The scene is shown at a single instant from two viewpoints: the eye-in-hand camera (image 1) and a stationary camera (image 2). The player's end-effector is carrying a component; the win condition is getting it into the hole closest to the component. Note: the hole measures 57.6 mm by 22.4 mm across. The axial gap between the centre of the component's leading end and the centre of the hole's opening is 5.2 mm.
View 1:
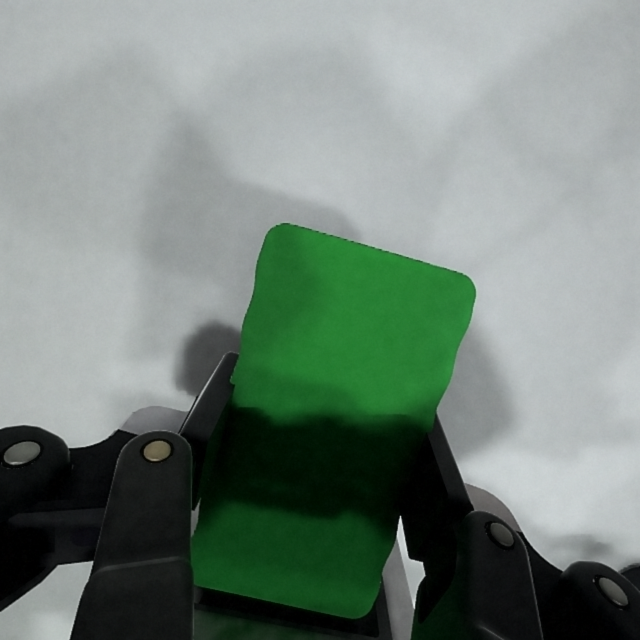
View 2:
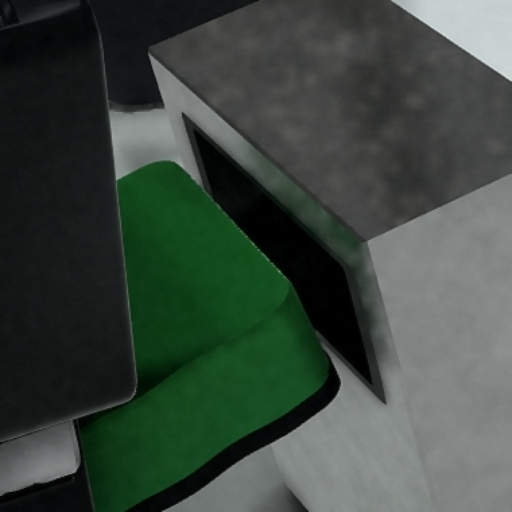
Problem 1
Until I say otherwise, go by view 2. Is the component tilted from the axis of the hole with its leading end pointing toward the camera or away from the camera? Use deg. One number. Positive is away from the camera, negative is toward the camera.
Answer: -6
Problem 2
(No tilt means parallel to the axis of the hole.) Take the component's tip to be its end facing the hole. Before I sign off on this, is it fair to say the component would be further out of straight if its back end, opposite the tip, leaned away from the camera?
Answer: Yes
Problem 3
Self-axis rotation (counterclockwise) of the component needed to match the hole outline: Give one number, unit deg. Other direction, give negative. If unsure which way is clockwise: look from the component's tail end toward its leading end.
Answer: 0
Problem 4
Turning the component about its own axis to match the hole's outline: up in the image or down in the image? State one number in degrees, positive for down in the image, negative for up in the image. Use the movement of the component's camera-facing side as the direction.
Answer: 0
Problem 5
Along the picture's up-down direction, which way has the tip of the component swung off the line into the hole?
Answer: Upward
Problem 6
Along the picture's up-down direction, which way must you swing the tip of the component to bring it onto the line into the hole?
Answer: Downward
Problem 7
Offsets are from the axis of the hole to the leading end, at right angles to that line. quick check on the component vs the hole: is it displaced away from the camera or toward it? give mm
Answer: toward the camera, 5.2 mm
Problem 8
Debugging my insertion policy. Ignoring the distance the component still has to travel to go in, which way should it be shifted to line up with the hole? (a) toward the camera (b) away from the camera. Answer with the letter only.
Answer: b
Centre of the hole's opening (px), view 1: (289, 581)
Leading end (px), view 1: (278, 574)
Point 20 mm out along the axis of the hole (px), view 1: (304, 534)
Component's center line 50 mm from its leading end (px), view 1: (321, 427)
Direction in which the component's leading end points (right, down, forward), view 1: [-0.27, 0.96, 0.12]
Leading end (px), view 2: (258, 265)
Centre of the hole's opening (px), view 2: (279, 252)
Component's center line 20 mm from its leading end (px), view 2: (145, 335)
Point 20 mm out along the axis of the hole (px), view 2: (163, 306)
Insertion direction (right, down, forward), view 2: [0.86, -0.40, 0.31]
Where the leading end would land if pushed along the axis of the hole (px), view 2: (288, 251)
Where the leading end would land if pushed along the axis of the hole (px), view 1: (274, 586)
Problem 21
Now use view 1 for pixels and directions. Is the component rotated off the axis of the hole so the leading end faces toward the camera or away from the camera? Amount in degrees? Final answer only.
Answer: Toward, 9°
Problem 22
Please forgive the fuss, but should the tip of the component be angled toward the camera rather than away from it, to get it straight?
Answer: No
